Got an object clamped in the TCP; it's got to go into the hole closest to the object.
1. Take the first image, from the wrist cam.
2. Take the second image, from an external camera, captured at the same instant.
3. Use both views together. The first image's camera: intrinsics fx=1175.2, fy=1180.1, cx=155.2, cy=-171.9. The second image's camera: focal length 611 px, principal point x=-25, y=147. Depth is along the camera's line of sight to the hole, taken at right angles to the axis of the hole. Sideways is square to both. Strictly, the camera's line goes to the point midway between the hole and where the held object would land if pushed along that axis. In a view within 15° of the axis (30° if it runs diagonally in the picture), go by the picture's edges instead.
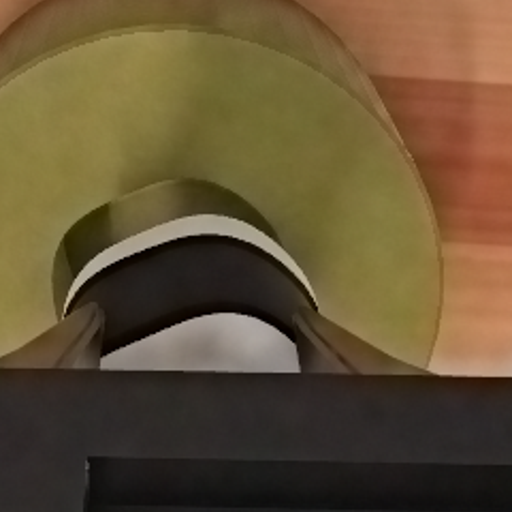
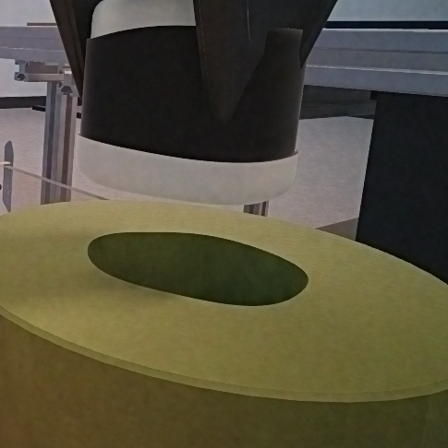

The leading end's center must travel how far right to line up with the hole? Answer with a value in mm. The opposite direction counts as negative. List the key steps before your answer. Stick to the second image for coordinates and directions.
Leading end at x=178, y=181, hole at x=192, y=260
Gap along the axis ≈ 14.2 mm
Pushed straight in, it lands at x=170, y=259
Its miss has a component of 21.8 px left
Scale that way ≈ 6.02 px/mm
Offset = 21.8 / 6.02 = 3.6 mm
Answer: +3.6
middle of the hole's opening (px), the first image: x=170, y=291
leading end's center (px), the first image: x=190, y=326
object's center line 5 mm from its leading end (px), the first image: x=191, y=347
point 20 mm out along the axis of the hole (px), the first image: x=172, y=370
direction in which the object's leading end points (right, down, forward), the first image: [0.00, -0.13, 0.99]
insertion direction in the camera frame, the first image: [0.00, -0.14, 0.99]
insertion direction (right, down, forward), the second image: [-0.04, 0.98, 0.18]
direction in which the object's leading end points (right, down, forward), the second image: [-0.04, 0.98, 0.18]
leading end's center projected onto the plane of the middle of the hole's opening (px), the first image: x=187, y=273
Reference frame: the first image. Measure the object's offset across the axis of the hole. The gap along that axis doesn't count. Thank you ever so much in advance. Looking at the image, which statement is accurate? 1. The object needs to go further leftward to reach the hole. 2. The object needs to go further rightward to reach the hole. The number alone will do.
1
